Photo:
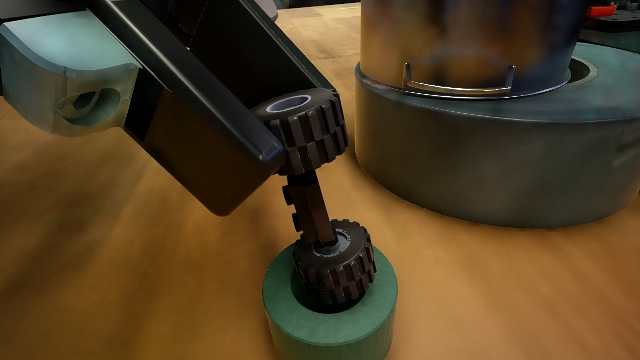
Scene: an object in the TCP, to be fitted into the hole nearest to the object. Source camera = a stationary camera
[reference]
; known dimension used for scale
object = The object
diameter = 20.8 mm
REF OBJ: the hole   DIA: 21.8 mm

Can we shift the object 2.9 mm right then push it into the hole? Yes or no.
No. That move goes the wrong way. Swing the object's back end 10° right and 5° closer to the camera, pivoting on its bottom. Move the object 2.9 mm left. Then guide it straight in.
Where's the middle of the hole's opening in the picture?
[329, 278]
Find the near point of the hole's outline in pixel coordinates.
[330, 313]
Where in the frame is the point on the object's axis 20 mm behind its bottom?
[322, 215]
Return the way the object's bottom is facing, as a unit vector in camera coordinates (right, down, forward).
[0.24, 0.85, 0.47]
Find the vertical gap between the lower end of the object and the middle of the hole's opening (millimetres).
2.4
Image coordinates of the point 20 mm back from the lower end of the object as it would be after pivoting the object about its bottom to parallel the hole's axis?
[336, 217]
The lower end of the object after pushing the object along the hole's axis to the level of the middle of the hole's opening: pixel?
[339, 279]
